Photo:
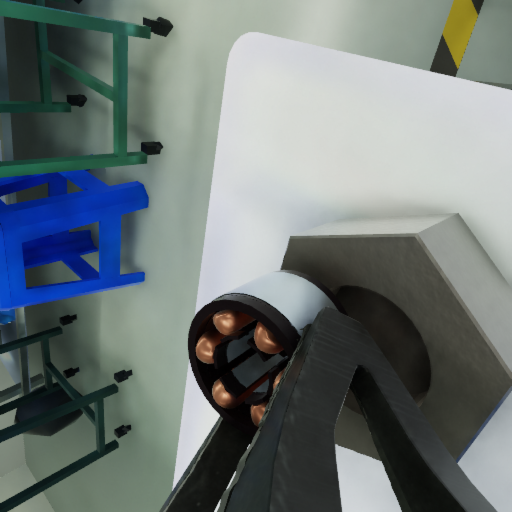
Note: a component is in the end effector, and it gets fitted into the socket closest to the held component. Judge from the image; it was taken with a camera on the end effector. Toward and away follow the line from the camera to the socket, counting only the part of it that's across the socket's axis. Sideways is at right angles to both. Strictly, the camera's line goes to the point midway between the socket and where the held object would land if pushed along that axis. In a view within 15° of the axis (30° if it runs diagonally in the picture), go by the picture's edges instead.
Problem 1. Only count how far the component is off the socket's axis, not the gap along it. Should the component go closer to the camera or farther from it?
Closer

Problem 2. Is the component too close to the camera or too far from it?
Too far

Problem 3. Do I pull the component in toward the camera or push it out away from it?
Pull it in toward the camera, 6.2 mm.

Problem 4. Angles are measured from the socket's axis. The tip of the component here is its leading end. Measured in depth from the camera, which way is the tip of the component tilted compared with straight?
Away from the camera

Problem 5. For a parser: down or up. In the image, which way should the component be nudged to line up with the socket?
down

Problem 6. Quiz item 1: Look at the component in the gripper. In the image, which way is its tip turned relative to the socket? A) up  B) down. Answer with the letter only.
A
